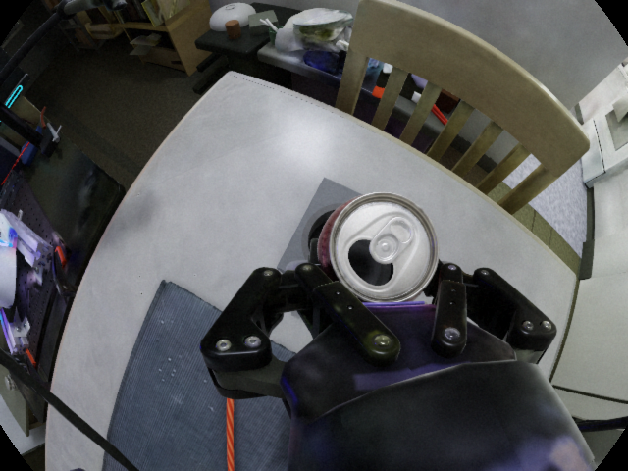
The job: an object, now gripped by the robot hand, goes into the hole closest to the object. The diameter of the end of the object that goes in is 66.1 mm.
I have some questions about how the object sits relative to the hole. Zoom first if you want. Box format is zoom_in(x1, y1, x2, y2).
zoom_in(300, 150, 480, 330)
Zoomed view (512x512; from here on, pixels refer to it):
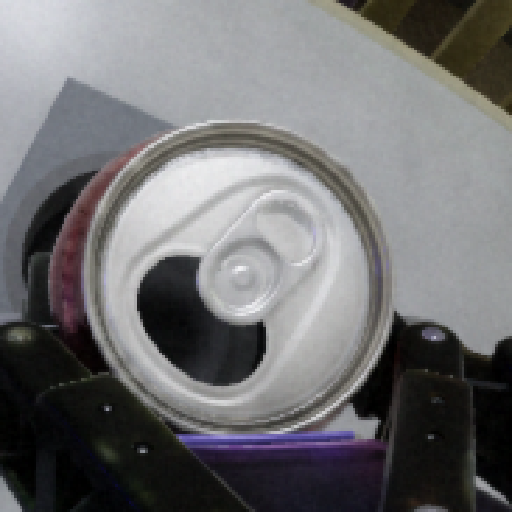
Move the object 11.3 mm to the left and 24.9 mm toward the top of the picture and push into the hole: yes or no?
No. Tilt the object's tail end 4° to the right, pivoting on its lower end. Then make that move, and slide it straight in.
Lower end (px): [158, 334]
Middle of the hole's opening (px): [121, 262]
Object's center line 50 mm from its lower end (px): [182, 319]
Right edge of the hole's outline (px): [217, 262]
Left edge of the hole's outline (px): [21, 261]
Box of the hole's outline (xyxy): [22, 168, 216, 361]
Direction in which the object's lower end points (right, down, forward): [0.04, 0.20, 0.98]
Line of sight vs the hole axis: 14°
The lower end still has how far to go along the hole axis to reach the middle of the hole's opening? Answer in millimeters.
Can't tell exactly from nearly end-on: roughly 0 to 11 mm. A side view would help.
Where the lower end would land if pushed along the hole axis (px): [156, 335]
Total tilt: 4°
